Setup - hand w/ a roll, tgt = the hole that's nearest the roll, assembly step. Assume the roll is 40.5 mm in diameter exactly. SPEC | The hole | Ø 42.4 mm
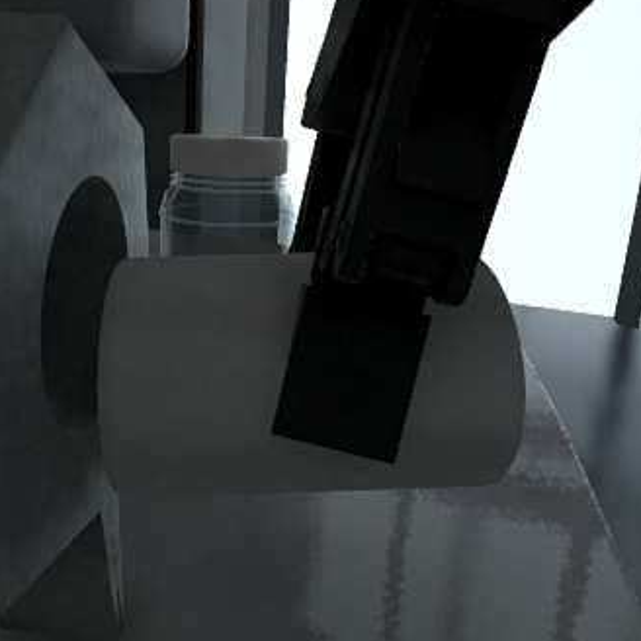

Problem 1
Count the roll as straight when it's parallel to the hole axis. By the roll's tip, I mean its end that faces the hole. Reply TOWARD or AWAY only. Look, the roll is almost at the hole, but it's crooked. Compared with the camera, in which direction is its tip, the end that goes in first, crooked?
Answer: TOWARD
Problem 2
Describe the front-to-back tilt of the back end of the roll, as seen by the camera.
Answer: Leaning away from the camera
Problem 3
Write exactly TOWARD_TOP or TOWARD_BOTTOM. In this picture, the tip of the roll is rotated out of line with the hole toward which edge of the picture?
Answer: TOWARD_BOTTOM
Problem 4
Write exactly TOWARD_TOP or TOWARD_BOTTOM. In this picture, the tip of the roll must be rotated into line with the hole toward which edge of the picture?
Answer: TOWARD_TOP
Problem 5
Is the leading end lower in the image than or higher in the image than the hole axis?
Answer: lower
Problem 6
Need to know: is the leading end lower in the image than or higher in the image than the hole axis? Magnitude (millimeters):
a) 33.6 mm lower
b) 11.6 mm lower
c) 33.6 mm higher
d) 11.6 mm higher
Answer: b
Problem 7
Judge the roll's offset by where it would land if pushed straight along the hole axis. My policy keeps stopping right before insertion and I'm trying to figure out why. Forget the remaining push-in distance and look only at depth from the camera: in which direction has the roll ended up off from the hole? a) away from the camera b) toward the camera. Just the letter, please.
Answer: a
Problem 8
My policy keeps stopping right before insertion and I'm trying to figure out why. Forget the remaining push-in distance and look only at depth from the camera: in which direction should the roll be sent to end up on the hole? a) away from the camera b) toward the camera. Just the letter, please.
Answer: b
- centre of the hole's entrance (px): (94, 302)
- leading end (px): (122, 373)
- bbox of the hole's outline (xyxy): [40, 175, 128, 433]
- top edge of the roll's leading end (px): (123, 259)
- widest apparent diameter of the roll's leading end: 239 px
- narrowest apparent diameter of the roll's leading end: 47 px
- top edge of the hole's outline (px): (107, 181)
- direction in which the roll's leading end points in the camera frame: [-1.00, 0.03, -0.02]
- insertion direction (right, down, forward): [-1.00, -0.05, 0.06]
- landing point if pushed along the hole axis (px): (98, 371)
